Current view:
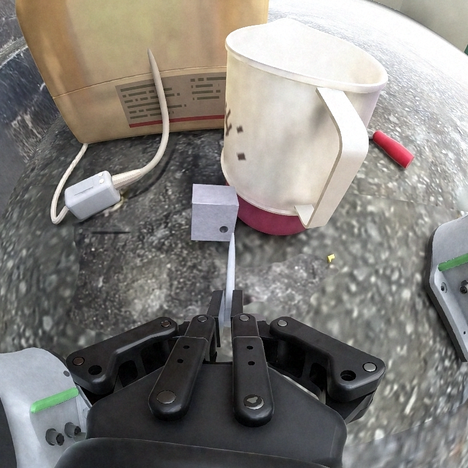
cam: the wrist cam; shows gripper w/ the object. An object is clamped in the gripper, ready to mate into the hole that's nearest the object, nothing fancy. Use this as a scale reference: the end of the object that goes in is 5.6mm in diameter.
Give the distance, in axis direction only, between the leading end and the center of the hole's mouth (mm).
10.0
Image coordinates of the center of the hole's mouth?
[223, 229]
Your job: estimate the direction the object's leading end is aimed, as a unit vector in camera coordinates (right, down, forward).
[0.03, -0.69, 0.72]
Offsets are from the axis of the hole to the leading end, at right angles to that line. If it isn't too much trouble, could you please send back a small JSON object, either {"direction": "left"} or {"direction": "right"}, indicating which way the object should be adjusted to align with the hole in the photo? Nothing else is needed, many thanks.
{"direction": "left"}
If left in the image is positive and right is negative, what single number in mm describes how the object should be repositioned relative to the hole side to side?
+7.5 mm
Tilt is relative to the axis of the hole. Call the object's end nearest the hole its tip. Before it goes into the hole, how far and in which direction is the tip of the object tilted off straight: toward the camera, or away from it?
2° toward the camera
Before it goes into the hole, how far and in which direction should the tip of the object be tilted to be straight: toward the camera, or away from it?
2° away from the camera
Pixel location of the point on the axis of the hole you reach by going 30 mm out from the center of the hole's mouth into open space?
[226, 251]
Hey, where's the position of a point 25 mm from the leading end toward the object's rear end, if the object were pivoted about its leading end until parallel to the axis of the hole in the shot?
[235, 253]
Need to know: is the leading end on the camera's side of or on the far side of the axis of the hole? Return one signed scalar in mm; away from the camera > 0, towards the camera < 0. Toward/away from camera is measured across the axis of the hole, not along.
-1.8
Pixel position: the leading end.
[232, 233]
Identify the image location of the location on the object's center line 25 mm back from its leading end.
[231, 254]
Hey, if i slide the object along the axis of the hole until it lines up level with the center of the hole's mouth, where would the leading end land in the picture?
[231, 226]
